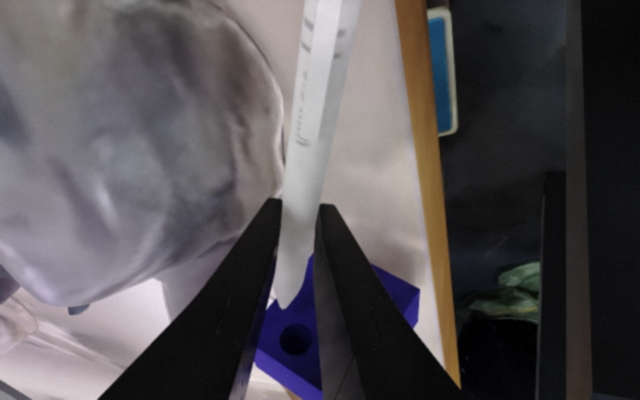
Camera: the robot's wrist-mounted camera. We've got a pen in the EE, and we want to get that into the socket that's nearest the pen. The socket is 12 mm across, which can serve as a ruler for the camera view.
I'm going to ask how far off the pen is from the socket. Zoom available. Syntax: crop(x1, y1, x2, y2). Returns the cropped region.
crop(220, 230, 370, 380)
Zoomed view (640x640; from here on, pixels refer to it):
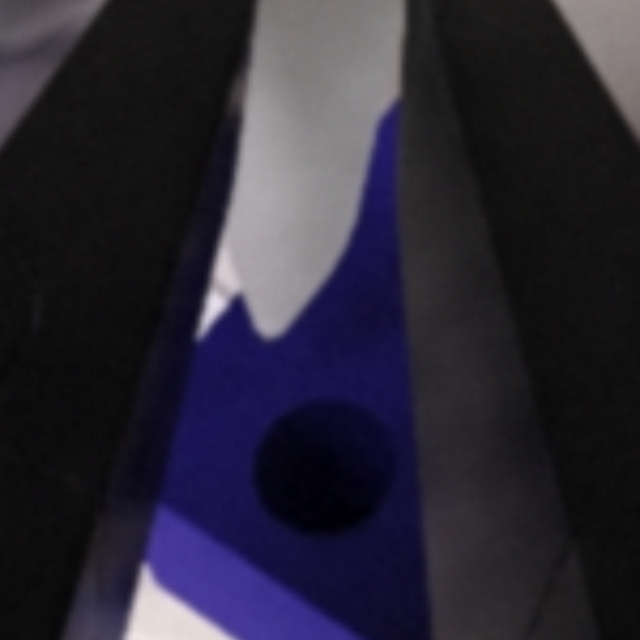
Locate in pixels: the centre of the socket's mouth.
(324, 465)
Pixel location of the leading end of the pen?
(267, 339)
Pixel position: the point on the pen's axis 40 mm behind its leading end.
(311, 75)
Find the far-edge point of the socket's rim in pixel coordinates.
(304, 403)
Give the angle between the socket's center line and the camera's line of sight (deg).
26.7°
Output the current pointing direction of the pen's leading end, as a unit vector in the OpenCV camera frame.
[-0.13, 0.62, 0.78]
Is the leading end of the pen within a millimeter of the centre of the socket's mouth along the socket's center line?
No
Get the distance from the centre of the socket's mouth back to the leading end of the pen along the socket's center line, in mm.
8.3 mm
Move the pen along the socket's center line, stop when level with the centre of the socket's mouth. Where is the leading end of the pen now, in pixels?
(283, 385)
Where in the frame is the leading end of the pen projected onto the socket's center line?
(310, 420)
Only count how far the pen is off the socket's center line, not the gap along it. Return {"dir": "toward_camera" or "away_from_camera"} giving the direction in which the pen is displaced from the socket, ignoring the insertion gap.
{"dir": "away_from_camera"}
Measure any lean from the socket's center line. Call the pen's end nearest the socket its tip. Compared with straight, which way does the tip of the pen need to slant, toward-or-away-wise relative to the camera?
Toward the camera
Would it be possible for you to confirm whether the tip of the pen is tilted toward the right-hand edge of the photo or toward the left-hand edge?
It is tilted toward the left-hand edge.
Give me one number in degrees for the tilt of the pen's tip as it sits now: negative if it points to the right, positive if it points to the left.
+12.4°
